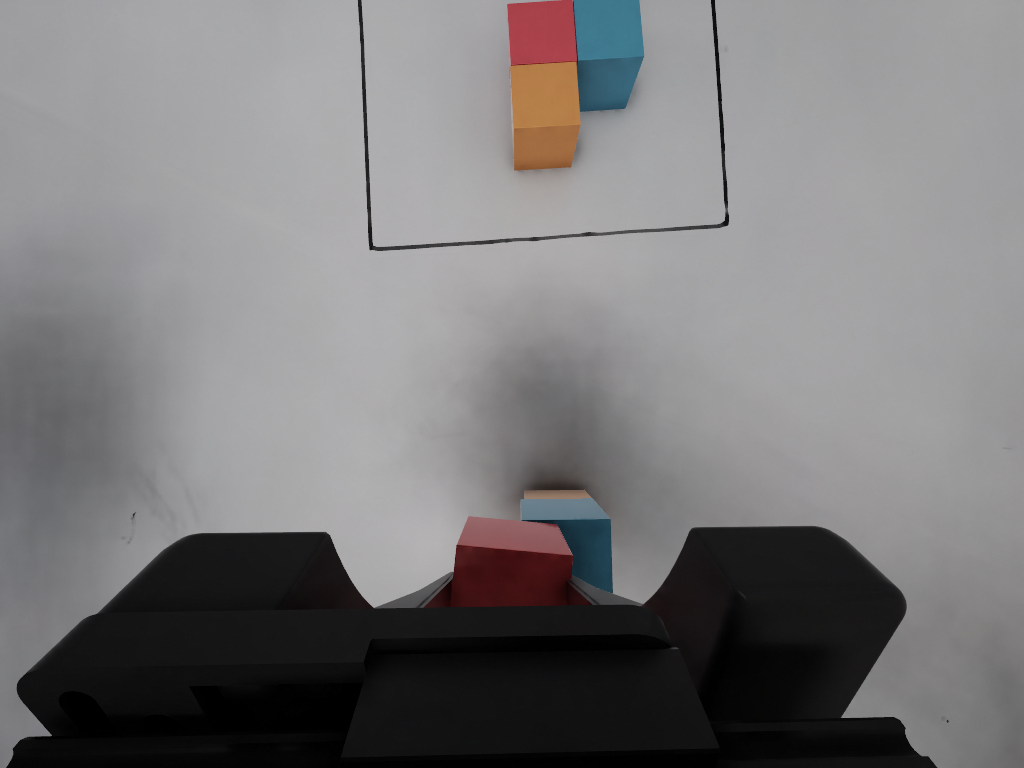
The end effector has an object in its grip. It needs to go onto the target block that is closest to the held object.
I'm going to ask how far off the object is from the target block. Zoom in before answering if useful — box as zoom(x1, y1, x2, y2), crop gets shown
zoom(340, 400, 670, 730)
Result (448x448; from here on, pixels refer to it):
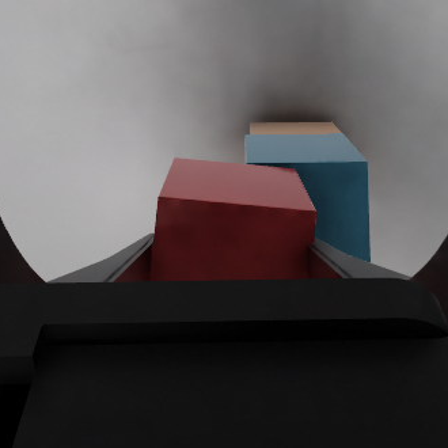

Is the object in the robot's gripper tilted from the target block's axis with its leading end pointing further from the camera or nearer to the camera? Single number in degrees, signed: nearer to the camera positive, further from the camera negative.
-2

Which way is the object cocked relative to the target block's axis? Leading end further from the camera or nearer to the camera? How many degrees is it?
further, 2°

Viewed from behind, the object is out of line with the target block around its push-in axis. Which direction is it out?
Clockwise

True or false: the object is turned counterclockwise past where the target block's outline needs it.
False

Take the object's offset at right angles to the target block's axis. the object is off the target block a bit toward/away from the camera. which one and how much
toward, 3.5 mm

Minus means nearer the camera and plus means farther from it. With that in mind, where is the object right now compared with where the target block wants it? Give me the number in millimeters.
-3.5 mm

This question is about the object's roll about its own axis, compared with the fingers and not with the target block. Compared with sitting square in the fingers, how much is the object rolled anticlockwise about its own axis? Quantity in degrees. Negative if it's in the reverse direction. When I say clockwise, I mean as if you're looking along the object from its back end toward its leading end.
-6
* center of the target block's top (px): [308, 224]
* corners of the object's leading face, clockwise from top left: [173, 157], [295, 168], [285, 297], [160, 285]
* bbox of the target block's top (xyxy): [245, 161, 372, 289]
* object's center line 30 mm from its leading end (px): [229, 269]
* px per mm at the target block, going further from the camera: 3.2
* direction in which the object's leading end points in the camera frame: [-0.02, 0.10, 0.99]
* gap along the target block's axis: 1.8 mm
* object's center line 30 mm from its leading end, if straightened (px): [226, 273]
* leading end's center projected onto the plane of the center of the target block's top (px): [228, 224]
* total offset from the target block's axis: 25.8 mm
